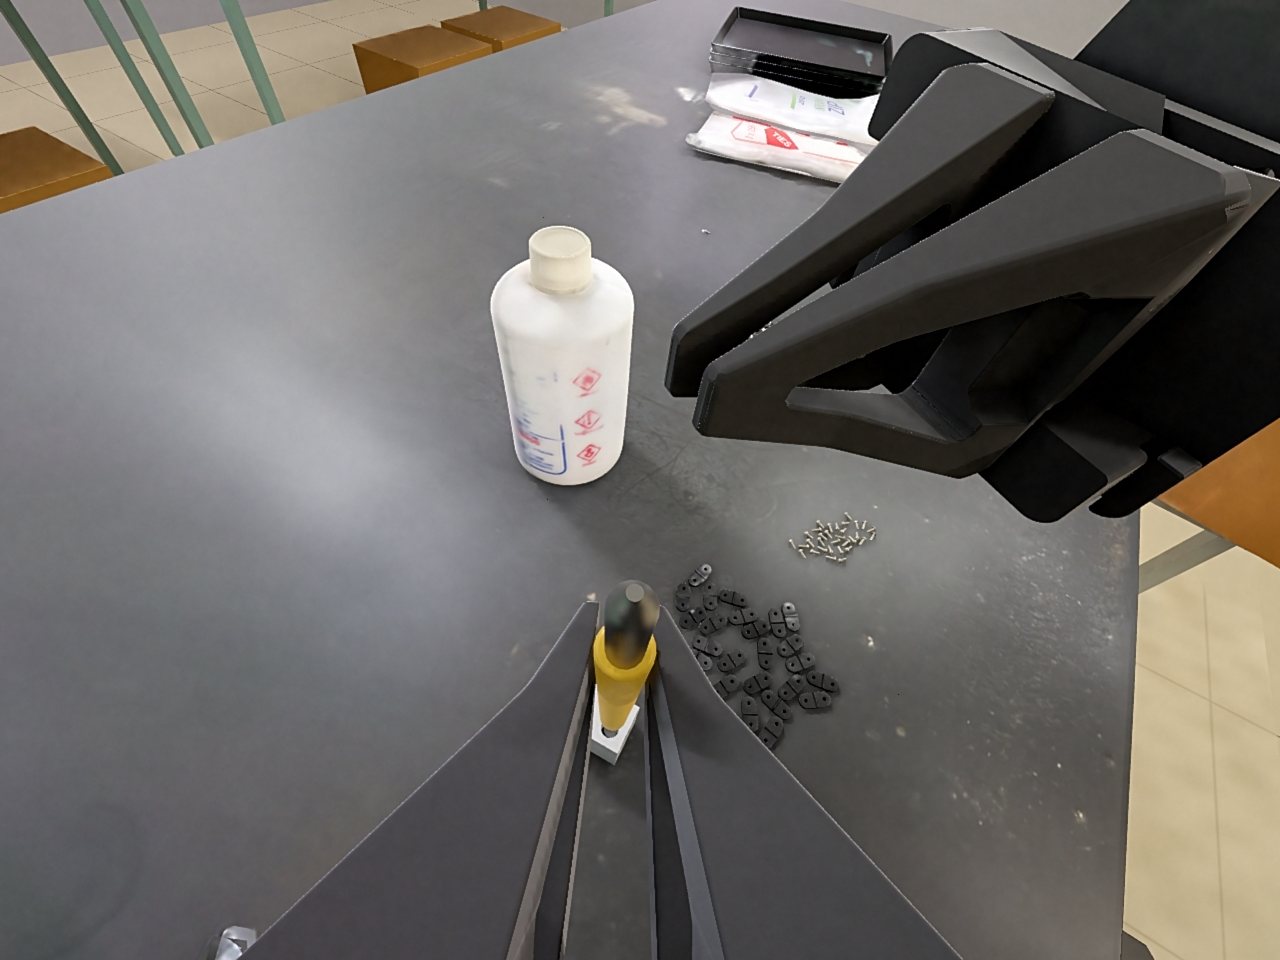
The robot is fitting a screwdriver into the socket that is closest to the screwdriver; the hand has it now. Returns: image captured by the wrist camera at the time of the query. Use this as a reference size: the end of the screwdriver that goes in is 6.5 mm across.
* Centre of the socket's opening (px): [610, 728]
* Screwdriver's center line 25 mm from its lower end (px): [611, 727]
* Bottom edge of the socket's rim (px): [609, 738]
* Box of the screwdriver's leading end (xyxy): [604, 723, 616, 737]
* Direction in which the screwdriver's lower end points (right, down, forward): [-0.06, 0.48, 0.88]
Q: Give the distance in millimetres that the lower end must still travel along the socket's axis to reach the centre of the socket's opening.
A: Can't tell exactly when looking along the axis: about 0 to 31 mm. A side view would help.
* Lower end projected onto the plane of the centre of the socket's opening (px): [608, 740]
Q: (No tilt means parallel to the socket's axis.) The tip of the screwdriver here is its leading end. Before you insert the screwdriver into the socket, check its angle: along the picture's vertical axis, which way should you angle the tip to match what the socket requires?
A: Down
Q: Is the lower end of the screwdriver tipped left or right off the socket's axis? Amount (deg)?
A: 1.3 degrees right
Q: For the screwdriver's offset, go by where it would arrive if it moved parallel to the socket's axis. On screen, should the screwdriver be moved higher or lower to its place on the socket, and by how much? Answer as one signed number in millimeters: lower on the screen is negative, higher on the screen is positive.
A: +6.6 mm
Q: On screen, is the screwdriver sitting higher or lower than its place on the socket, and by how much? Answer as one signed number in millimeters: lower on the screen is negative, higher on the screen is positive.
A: -6.6 mm
